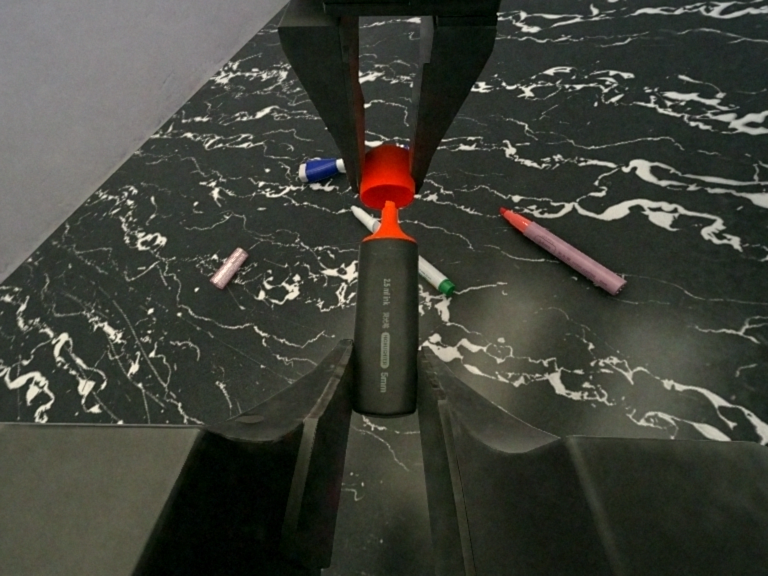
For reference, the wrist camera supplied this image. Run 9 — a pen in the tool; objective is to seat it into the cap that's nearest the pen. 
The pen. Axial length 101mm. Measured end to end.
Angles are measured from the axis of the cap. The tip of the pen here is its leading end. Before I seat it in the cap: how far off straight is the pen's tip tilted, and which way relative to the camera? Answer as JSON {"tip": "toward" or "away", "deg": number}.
{"tip": "toward", "deg": 7}
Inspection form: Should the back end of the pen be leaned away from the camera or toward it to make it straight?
The back end should be leaned 7° toward the camera.
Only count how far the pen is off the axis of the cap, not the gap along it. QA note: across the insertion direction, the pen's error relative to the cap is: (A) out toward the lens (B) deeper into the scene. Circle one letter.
B
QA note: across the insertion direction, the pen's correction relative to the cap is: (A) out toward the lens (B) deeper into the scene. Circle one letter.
A
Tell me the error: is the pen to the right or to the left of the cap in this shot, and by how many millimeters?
To the right, 1 millimeter
